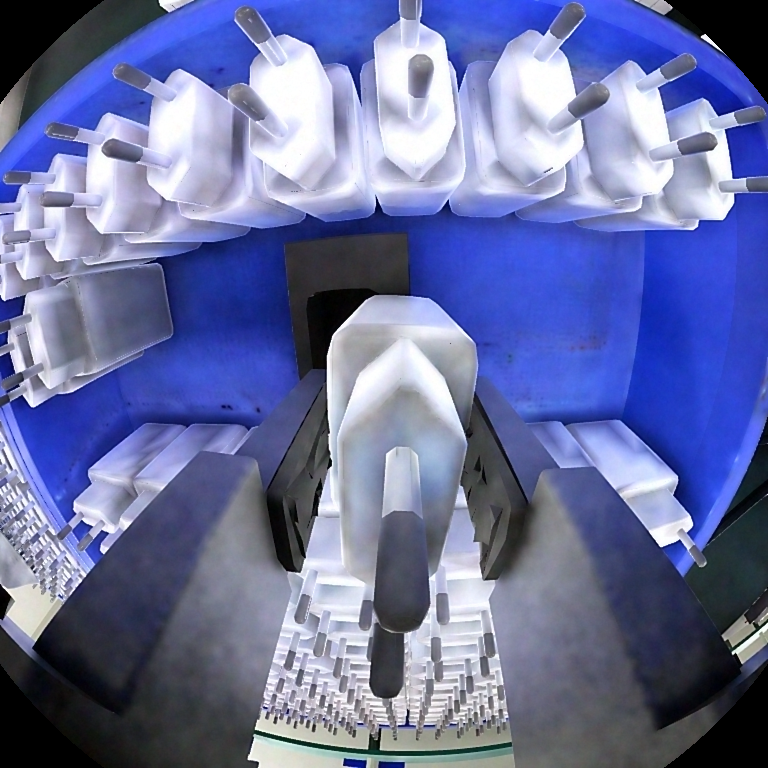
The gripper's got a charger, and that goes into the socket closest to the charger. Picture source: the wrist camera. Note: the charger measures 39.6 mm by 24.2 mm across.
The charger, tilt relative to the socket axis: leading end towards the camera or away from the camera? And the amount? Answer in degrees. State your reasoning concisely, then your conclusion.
If it were straight, the charger would be seen about 17° from end-on
It's seen about 16° from end-on
Its back end leans 17 - 16 = 1° towards the camera, so its leading end points away from the camera
Final answer: 1° away
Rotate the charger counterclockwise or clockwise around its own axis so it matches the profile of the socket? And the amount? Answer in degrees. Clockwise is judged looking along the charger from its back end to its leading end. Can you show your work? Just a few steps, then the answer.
Across its leading end, its midline runs from x=361, y=354 to x=435, y=358
Matched to the socket, that would run from x=361, y=357 to x=435, y=355
So it's rolled about 6° clockwise
Final answer: 6° counterclockwise
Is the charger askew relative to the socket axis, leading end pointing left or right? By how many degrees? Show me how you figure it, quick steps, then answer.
Leading end at x=398, y=356
50 mm back along its center line: x=397, y=430
If it were straight, that would be at x=393, y=434
The difference has a component of 2.8 px right
At about 5.39 px/mm, that's 2.8 / 5.39 = 0.5 mm
Its back end leans asin(0.5 / 50) = 1° that way, so its leading end points left
Final answer: 1° left
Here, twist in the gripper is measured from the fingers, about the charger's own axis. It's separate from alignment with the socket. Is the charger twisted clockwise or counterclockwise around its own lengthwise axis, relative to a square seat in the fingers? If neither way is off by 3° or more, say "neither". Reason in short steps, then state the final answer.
Across its leading end, its midline runs from x=361, y=354 to x=435, y=358
Square in the fingers, that would run from x=361, y=354 to x=435, y=357
So it's rolled about 1° clockwise
Final answer: neither
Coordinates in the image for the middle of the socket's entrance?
x=346, y=349
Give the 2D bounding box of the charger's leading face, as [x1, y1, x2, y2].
[360, 293, 440, 413]
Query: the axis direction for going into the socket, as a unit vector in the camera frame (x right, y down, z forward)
[0.06, -0.37, 0.93]
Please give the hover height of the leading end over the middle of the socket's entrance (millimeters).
0.8
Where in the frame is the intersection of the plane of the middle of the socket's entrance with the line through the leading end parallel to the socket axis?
x=398, y=355
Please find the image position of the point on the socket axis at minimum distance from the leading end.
x=346, y=350
